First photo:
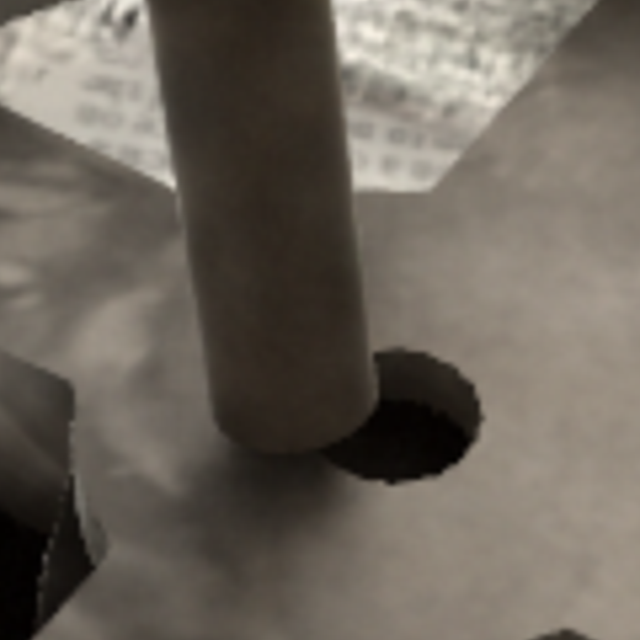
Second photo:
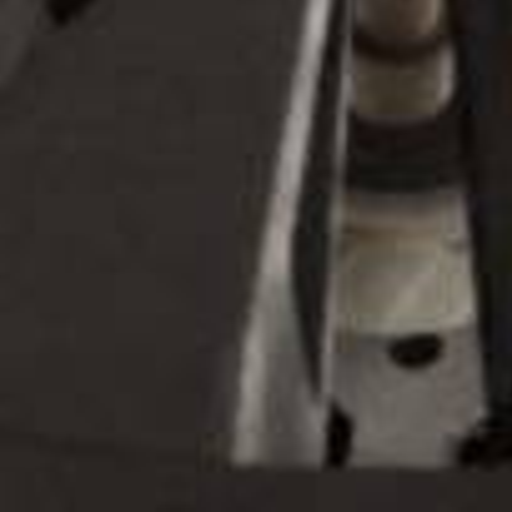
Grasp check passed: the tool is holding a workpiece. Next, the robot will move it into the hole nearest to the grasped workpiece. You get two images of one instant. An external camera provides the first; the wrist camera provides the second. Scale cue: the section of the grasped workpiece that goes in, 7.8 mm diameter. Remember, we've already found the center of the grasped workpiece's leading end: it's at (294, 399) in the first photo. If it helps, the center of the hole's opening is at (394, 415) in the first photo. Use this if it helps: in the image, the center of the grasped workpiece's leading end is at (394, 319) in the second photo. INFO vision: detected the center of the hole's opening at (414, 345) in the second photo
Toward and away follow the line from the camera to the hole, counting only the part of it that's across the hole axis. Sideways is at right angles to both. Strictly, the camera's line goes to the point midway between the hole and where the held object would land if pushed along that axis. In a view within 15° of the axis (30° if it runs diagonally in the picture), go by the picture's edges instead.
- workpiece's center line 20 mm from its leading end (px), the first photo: (248, 63)
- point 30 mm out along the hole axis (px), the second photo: (381, 297)
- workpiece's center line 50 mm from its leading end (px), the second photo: (395, 153)
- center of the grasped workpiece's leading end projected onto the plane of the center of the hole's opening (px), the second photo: (396, 322)
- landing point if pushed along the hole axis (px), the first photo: (293, 426)

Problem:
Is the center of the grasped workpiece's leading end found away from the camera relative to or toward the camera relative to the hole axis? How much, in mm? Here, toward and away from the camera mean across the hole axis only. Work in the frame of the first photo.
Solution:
toward, 0.8 mm

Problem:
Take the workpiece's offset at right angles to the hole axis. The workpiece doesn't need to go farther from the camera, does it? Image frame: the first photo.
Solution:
Yes, it does.

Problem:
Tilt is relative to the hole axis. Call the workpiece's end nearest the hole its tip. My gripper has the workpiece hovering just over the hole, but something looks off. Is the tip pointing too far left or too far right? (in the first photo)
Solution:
Too far right.

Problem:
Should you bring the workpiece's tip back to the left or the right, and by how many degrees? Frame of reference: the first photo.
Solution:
The left, 6°

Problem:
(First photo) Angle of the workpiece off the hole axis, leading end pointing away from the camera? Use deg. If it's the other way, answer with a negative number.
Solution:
-12

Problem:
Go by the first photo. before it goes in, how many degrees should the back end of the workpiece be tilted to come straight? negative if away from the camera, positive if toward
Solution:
+12°
